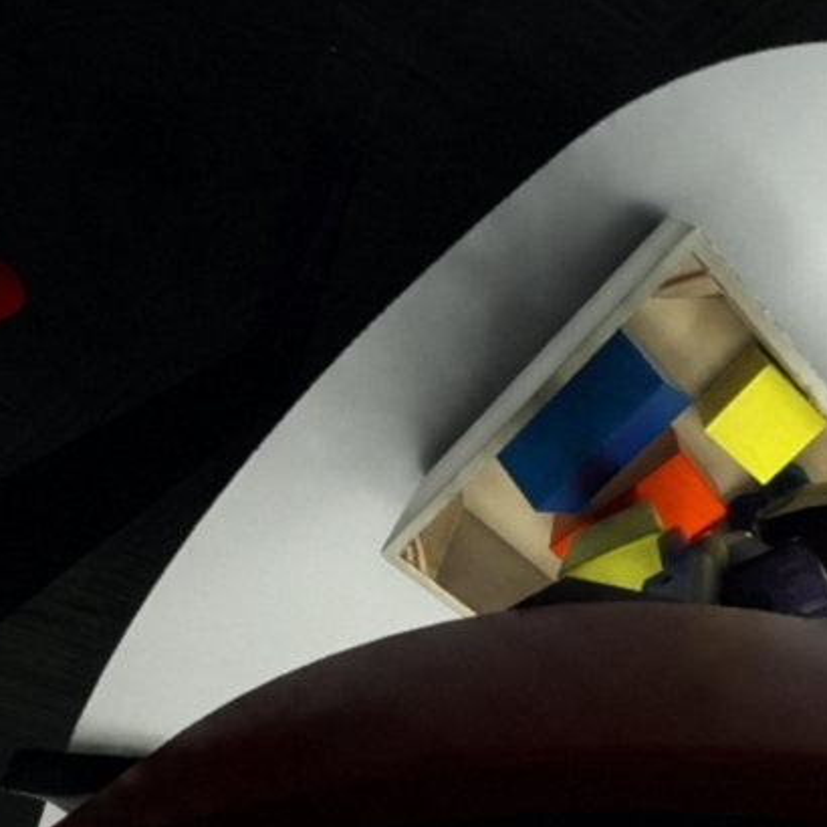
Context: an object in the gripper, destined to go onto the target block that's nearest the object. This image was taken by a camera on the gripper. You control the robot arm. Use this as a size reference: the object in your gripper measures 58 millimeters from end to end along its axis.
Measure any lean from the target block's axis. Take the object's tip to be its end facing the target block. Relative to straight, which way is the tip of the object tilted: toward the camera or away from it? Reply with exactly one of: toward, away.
away

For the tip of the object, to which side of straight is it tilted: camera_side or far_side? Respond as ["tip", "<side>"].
["tip", "far_side"]

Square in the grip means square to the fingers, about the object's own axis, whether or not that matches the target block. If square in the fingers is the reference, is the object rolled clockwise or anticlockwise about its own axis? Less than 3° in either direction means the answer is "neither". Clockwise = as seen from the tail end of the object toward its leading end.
Clockwise

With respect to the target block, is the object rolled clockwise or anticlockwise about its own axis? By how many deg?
13° clockwise

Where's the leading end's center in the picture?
(628, 555)

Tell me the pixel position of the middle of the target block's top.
(636, 530)

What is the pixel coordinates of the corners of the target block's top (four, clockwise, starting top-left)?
(547, 548), (680, 450), (728, 512), (598, 601)

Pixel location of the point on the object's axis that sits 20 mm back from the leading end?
(629, 568)

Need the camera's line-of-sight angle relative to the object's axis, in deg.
12

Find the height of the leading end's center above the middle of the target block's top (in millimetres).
18.0

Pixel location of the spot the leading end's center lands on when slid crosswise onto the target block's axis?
(639, 554)

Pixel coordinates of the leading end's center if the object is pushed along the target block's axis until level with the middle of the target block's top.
(627, 531)
